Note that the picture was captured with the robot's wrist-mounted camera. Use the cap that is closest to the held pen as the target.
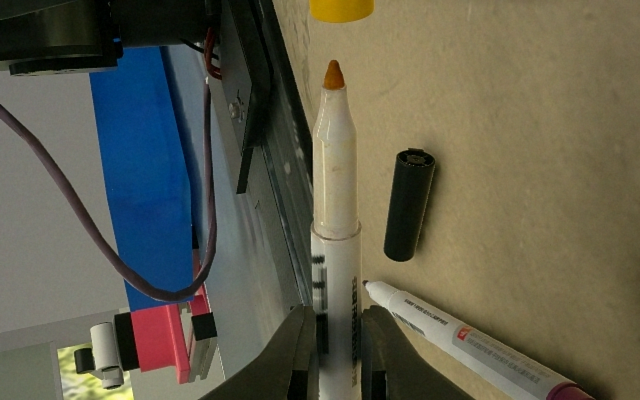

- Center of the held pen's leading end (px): (334, 60)
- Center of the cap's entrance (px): (342, 10)
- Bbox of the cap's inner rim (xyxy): [315, 0, 370, 21]
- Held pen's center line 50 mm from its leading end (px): (337, 290)
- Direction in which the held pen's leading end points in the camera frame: [-0.02, -0.84, -0.54]
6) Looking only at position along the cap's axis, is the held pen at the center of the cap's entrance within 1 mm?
No
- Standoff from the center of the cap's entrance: 6.0 mm
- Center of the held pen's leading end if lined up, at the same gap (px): (344, 44)
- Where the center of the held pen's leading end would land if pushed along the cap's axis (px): (331, 25)
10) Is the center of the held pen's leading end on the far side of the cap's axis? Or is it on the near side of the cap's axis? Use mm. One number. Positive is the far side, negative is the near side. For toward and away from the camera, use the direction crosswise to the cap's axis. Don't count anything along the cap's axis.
-6.2
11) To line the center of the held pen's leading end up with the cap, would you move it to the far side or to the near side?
Far side
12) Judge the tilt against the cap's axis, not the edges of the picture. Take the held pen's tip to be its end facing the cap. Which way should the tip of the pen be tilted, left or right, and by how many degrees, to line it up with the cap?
Left, 3 degrees
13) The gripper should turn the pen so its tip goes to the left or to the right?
So the tip goes to the left.
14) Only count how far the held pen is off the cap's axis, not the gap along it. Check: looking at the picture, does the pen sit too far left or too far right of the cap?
Too far left
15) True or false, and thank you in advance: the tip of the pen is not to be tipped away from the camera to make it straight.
True
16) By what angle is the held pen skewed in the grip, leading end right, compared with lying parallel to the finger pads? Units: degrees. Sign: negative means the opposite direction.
0
